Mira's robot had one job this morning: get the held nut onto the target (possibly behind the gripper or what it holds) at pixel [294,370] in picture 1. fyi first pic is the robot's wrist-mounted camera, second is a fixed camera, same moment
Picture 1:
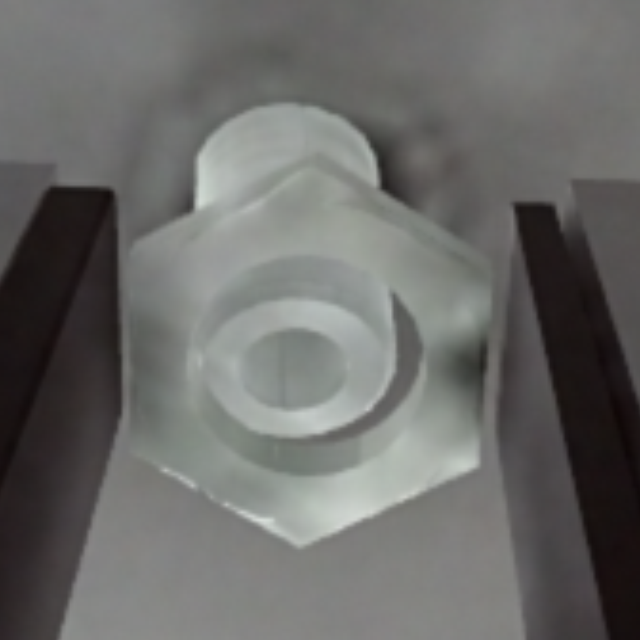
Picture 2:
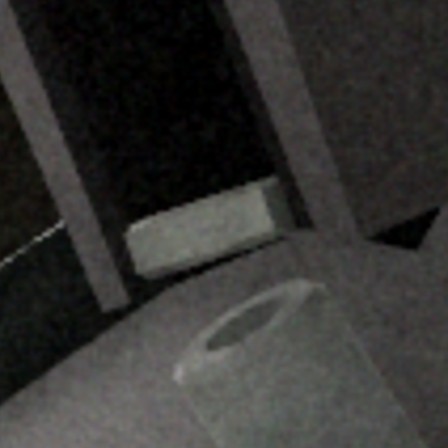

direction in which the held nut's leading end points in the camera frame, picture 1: [0.02, -0.35, 0.93]
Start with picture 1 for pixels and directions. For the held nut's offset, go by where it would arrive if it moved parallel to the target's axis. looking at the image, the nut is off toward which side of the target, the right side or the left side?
the right side
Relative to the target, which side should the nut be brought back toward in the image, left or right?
Left
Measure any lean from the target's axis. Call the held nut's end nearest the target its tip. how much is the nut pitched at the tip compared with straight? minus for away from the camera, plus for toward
-19°
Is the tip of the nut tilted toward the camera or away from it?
away
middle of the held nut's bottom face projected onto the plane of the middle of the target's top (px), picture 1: [307, 301]
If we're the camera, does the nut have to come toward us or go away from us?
away from us
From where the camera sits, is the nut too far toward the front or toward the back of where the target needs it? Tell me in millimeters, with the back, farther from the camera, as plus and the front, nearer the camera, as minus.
-4.7 mm
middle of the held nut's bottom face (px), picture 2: [274, 239]
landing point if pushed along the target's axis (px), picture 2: [300, 280]
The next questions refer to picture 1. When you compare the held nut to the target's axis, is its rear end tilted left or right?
left
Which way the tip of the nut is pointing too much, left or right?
It points too much to the right.
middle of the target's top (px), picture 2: [244, 324]
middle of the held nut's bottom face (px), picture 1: [309, 341]
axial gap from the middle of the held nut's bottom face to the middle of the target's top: 3.1 mm
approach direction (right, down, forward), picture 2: [0.48, 0.82, 0.30]
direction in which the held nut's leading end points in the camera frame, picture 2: [0.31, 0.95, 0.04]
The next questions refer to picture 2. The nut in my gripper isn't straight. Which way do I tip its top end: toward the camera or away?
Toward the camera.
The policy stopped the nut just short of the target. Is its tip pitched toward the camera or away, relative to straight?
Its tip is pitched toward the camera.
